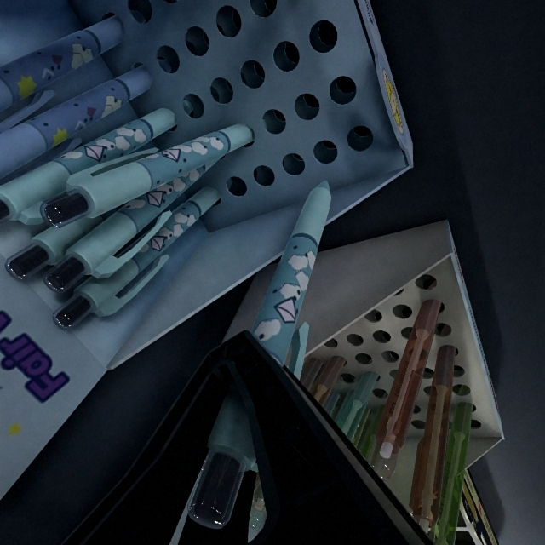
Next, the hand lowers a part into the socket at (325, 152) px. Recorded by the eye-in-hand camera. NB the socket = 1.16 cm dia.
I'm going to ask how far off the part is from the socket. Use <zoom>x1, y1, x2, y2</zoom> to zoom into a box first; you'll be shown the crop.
<zoom>270, 120, 380, 230</zoom>
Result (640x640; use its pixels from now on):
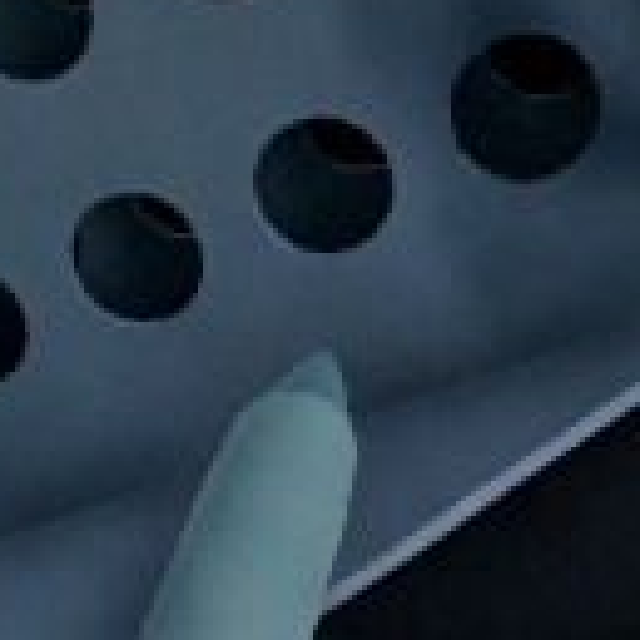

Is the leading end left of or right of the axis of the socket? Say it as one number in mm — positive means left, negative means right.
-5

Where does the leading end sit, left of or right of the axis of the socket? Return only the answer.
Right

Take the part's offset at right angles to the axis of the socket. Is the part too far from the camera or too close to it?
Too far from the camera, by 6 mm.

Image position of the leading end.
(323, 365)

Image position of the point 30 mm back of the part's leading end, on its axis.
(253, 563)

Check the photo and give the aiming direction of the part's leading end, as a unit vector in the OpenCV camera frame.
[0.26, -0.61, 0.75]

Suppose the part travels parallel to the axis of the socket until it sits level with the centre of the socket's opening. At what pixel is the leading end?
(357, 272)
